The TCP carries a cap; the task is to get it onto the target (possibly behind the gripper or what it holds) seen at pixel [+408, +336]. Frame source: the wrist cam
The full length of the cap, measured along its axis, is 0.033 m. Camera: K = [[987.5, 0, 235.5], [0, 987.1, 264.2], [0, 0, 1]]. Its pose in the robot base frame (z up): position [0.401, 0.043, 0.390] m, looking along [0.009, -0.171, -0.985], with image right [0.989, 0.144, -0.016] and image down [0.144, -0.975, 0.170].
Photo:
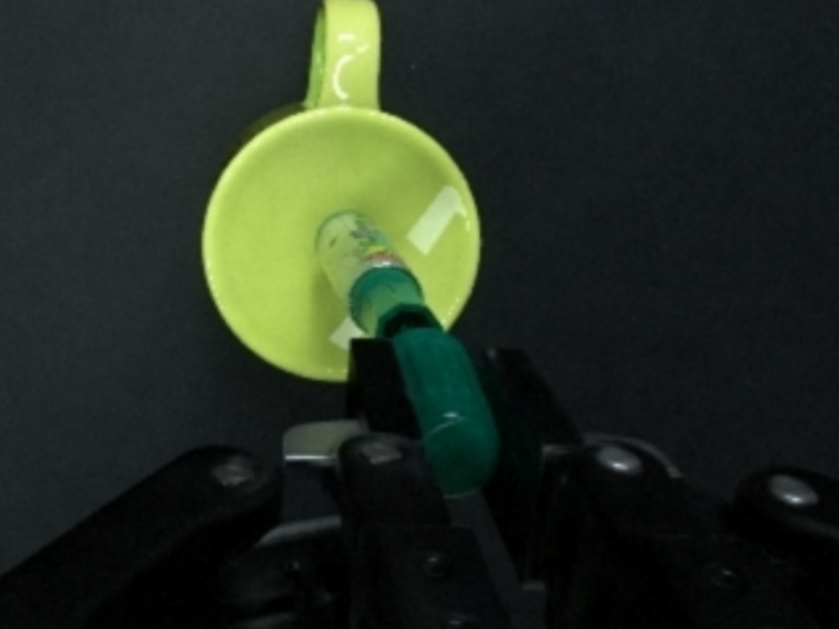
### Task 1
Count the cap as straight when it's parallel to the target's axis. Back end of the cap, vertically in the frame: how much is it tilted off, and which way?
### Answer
6.8°, down
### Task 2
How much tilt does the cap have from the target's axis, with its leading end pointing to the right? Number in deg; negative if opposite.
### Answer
+1.3
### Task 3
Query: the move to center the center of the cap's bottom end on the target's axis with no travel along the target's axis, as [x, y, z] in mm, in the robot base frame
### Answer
[-2.1, 4.7, 0.0]
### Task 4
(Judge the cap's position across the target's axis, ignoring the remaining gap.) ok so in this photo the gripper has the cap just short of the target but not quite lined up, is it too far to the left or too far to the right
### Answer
too far to the right
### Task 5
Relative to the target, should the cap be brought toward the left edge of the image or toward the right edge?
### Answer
It should be brought toward the left edge.
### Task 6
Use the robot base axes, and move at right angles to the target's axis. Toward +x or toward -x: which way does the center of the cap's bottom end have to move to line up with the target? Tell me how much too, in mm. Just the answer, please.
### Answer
2.1 mm -x
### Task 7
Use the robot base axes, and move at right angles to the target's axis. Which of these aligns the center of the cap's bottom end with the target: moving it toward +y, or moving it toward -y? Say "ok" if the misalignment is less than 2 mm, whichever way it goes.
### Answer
+y
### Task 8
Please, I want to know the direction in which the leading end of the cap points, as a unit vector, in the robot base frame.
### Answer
[0.00, 0.12, -0.99]
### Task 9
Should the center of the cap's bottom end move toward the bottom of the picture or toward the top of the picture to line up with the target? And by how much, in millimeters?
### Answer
5.0 mm up
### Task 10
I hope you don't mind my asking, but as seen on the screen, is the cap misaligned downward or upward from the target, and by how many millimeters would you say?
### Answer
Downward, 5.0 mm
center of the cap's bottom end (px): (421, 372)
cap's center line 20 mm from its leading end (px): (439, 421)
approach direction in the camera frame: [0.02, -0.17, 0.99]
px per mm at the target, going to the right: 5.5
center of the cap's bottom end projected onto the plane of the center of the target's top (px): (415, 363)
